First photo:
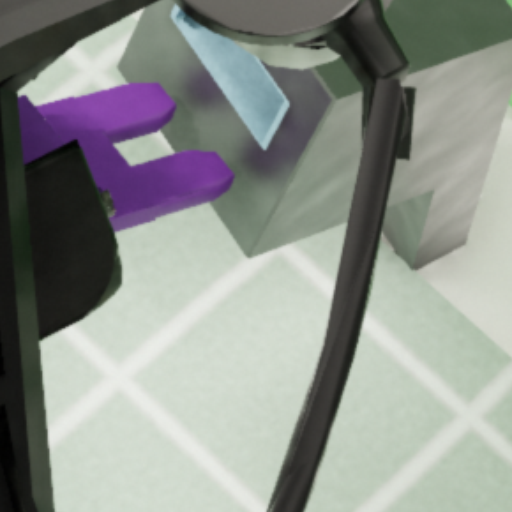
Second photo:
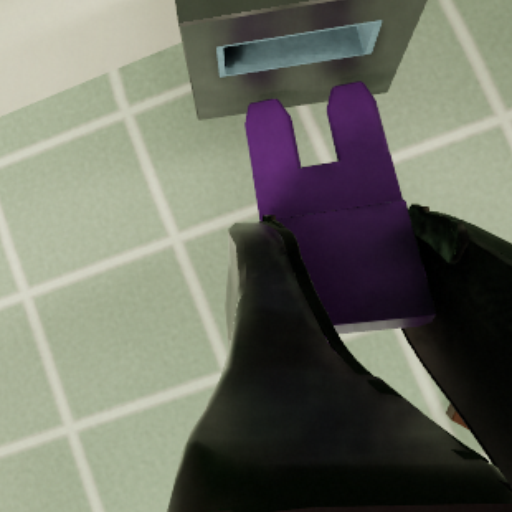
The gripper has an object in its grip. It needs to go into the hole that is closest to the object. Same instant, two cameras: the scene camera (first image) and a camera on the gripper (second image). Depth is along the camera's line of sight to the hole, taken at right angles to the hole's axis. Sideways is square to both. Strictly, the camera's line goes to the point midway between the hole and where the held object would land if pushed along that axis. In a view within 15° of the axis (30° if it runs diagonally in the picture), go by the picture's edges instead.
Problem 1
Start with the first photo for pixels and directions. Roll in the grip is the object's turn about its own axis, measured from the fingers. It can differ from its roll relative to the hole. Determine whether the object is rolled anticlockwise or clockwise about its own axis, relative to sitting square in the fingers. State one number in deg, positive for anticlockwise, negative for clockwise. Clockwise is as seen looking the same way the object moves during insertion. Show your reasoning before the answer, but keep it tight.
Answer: Across its leading end, its midline runs from (154, 85) to (236, 183)
Square in the fingers, that would run from (164, 70) to (225, 199)
So it's rolled about 21° anticlockwise
=> 21
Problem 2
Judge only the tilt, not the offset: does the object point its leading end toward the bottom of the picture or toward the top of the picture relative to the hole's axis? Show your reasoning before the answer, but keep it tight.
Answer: Leading end at (195, 134)
20 mm back along its center line: (96, 162)
If it were straight, that would be at (94, 168)
The difference has a component of 5.4 px toward the top of the picture
At about 6.27 px/mm, that's 5.4 / 6.27 = 0.9 mm
Its tail end leans asin(0.9 / 20) = 3° that way, so its leading end points toward the bottom of the picture
=> down
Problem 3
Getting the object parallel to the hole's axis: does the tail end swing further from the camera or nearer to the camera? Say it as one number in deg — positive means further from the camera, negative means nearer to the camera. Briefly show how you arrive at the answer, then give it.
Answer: If it were straight, the object would be seen about 58° from end-on
It's seen about 55° from end-on
Its tail end leans 58 - 55 = 3° nearer to the camera, so its leading end points further from the camera
=> 3
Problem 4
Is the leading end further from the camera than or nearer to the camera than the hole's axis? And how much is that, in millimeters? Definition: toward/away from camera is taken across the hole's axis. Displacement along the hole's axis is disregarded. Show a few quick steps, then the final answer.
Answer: The first photo: leading end at (195, 134), hole at (228, 59)
The second photo: leading end at (304, 94), hole at (295, 50)
Let g be the gap along the axis, d the offset away from the first photo's camera, and s the offset downward in the first photo
s ≈ 9.8 mm
In the first photo it looks 9.1 mm out along the axis: 0.84 g + 0.55 d - 0.01 s = 9.1
In the second photo it looks -0.2 mm across the axis (right is positive): -0.6 d + 0.8 s = -0.2
Solving: g = 2.2 mm, d = 13.4 mm
=> 13.4 mm further
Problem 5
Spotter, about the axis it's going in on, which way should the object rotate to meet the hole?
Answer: Clockwise
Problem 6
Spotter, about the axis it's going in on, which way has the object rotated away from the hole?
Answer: Counterclockwise
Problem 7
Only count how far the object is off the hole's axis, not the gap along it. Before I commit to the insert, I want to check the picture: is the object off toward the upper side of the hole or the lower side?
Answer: It's off toward the lower side in the picture.
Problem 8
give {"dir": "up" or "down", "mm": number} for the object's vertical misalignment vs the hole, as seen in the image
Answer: {"dir": "down", "mm": 9.8}
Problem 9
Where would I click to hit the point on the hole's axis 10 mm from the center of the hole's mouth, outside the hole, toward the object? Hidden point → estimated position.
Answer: (178, 75)
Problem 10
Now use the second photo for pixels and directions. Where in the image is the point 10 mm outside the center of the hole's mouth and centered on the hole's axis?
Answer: (306, 98)
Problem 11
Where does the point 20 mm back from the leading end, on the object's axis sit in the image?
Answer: (323, 184)
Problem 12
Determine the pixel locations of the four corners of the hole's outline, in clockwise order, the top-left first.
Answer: (223, 47), (375, 22), (365, 53), (225, 75)
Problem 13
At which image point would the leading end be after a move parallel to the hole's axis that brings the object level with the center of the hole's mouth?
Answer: (302, 85)
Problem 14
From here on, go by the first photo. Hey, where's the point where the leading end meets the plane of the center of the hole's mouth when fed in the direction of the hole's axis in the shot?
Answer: (205, 130)
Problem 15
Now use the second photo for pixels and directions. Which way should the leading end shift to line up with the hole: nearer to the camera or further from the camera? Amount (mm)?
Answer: 16.7 mm nearer
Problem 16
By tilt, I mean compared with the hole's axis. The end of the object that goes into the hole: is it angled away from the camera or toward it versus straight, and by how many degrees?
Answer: Away from the camera, 4°
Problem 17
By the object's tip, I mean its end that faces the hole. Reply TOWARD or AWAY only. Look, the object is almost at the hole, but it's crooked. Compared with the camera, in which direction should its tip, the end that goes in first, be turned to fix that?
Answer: TOWARD
